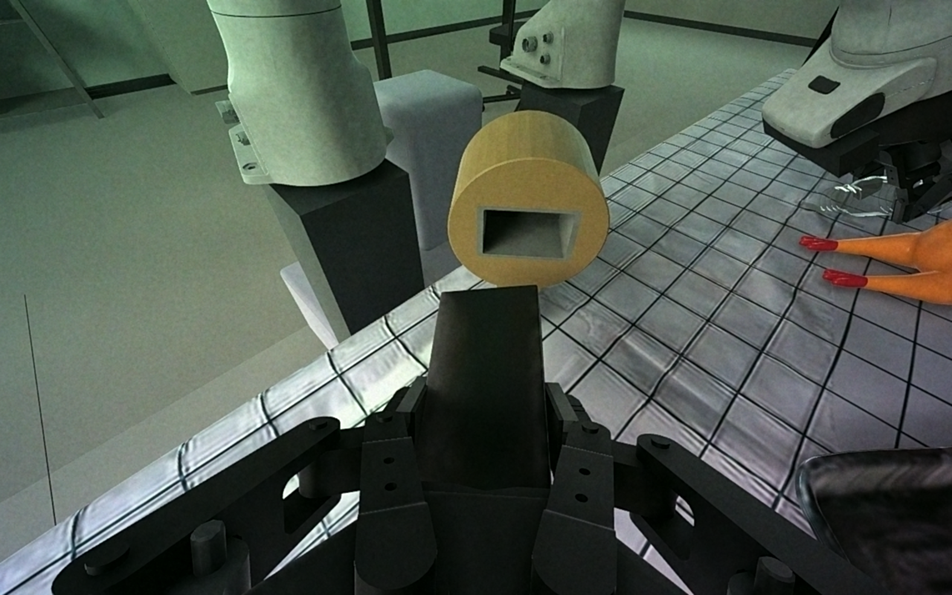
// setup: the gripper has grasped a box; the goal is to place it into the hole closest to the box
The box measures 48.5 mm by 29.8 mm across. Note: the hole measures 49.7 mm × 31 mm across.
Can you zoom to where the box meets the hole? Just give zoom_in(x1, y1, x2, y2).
zoom_in(250, 80, 720, 550)
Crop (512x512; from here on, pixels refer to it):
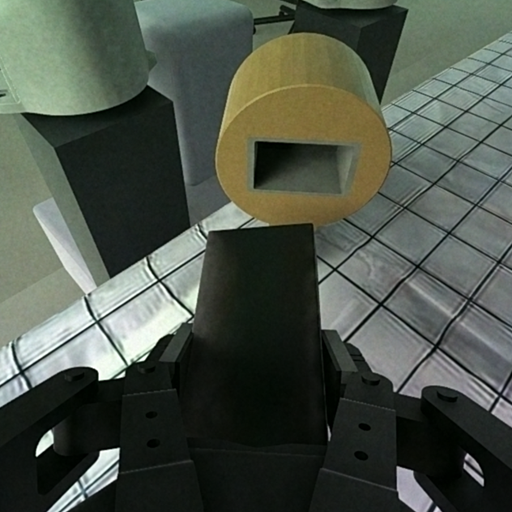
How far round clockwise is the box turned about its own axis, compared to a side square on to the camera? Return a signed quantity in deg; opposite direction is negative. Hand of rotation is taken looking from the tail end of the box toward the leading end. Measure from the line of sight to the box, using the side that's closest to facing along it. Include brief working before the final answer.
Across its leading end, its midline runs from [215, 250] to [315, 242]
Square to the camera, that would run from [214, 244] to [315, 248]
So it's rolled about 10° counterclockwise
Answer: -10
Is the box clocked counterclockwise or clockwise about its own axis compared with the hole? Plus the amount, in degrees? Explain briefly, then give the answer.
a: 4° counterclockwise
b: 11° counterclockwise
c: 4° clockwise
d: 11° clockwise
Across its leading end, its midline runs from [215, 250] to [315, 242]
Matched to the hole, that would run from [214, 243] to [315, 249]
So it's rolled about 11° counterclockwise
Answer: b
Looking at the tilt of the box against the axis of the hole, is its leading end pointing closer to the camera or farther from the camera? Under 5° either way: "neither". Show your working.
If it were straight, the box would be seen about 49° from end-on
It's seen about 50° from end-on
Its tail end leans 50 - 49 = 1° farther from the camera, so its leading end points closer to the camera
Answer: neither
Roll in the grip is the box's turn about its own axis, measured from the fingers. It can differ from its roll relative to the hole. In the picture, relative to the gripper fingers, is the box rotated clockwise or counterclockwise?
It's rotated counterclockwise.
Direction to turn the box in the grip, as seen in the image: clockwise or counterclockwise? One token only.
clockwise
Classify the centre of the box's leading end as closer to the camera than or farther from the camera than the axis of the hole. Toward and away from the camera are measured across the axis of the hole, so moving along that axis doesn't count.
farther
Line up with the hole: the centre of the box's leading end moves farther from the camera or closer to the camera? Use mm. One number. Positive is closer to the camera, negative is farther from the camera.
13.7
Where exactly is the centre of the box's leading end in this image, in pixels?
[264, 246]
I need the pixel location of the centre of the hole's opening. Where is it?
[301, 168]
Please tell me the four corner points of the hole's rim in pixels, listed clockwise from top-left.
[254, 140], [355, 146], [342, 194], [253, 189]
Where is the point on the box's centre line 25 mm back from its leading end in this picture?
[262, 290]
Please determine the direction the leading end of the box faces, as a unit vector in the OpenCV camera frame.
[0.06, -0.74, 0.67]
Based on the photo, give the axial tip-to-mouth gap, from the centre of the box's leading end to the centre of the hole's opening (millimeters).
42.2
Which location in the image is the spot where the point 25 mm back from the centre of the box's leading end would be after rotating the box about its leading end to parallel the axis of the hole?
[262, 290]
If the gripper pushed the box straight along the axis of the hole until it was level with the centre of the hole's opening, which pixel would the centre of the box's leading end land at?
[267, 189]
